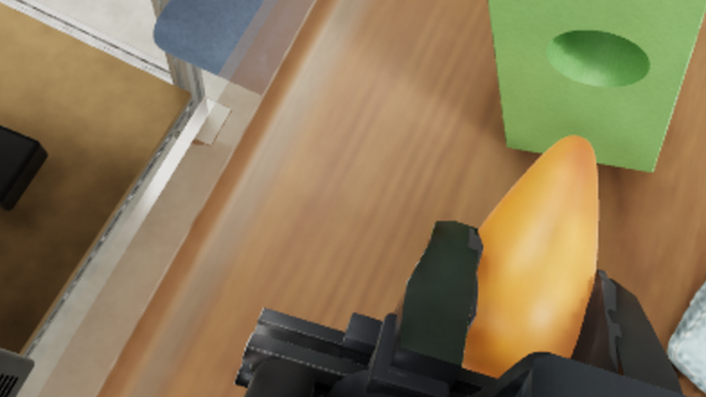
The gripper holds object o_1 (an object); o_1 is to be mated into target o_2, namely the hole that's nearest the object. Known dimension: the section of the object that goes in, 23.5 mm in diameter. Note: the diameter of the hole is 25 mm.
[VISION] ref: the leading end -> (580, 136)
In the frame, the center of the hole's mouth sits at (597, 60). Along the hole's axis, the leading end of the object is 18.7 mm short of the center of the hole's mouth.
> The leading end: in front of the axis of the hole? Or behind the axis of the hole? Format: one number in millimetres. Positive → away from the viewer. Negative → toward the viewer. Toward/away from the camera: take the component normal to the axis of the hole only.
4
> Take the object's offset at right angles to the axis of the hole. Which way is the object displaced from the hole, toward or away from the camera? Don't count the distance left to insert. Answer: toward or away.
away
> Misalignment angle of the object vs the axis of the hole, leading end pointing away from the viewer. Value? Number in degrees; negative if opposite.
-11
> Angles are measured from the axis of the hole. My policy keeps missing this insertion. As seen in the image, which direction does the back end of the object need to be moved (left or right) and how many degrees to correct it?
Right, 10 degrees
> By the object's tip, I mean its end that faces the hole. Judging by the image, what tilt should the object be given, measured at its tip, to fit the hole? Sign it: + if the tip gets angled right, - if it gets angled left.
-10°
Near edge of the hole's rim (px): (603, 31)
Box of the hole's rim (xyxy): [546, 29, 649, 86]
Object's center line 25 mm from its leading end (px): (542, 236)
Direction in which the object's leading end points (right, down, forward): [0.36, -0.92, 0.18]
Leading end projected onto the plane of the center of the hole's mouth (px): (594, 68)
